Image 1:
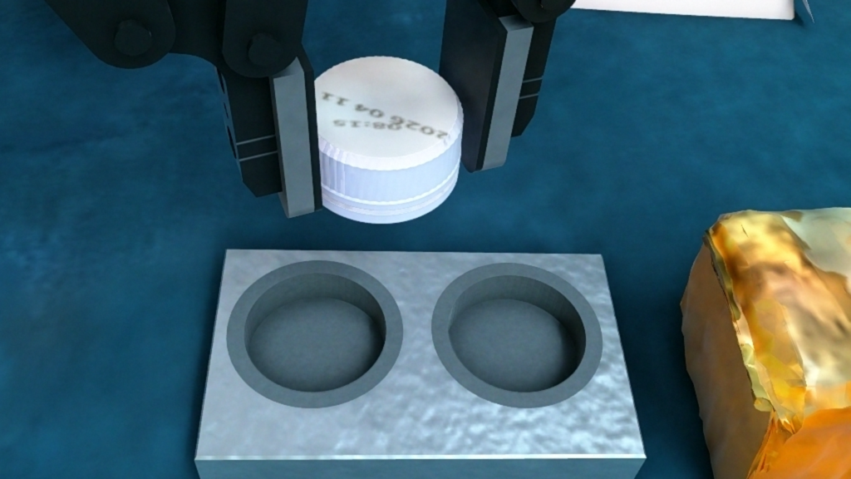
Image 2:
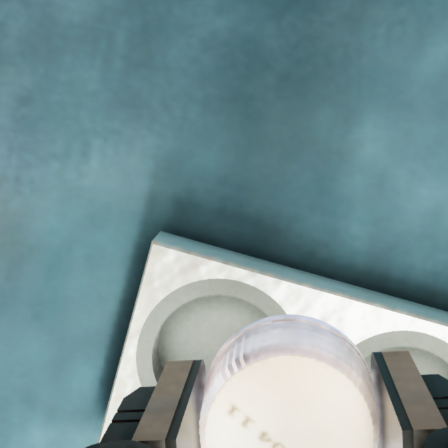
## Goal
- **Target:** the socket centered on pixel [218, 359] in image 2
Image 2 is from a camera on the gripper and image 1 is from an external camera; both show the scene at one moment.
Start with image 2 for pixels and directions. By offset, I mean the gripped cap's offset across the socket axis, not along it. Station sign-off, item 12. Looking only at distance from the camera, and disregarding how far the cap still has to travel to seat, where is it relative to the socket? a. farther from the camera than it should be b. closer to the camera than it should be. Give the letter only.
b
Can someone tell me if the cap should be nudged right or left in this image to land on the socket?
It should be nudged left.
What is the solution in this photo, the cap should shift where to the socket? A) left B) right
A
